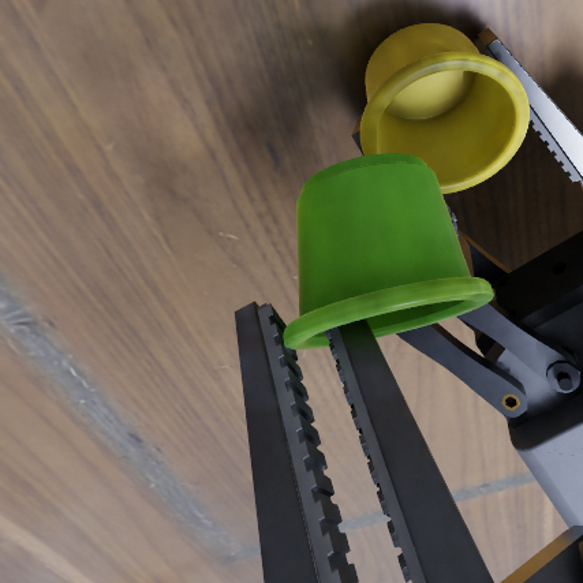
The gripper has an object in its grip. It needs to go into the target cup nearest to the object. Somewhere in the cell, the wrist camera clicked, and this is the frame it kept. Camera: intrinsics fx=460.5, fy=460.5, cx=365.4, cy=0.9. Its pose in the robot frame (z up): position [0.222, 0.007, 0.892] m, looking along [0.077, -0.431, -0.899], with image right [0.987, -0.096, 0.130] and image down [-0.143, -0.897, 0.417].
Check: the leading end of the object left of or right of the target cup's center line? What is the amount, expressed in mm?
left, 27.8 mm
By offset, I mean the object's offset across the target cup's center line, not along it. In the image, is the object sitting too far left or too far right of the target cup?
Left
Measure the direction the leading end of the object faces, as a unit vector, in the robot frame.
[-0.03, 0.40, -0.91]
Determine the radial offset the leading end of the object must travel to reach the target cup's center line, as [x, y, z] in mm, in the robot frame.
[28.1, 0.7, 0.0]
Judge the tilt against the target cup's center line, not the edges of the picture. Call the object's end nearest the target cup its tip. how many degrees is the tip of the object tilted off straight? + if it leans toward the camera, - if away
+24°
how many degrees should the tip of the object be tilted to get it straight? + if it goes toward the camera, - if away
-24°
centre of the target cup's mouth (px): (447, 131)
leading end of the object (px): (365, 180)
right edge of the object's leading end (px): (426, 164)
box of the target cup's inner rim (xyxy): [377, 71, 516, 185]
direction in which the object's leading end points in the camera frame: [-0.18, -0.74, 0.65]
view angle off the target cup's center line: 44 deg
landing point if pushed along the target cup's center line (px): (359, 148)
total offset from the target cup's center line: 28.1 mm
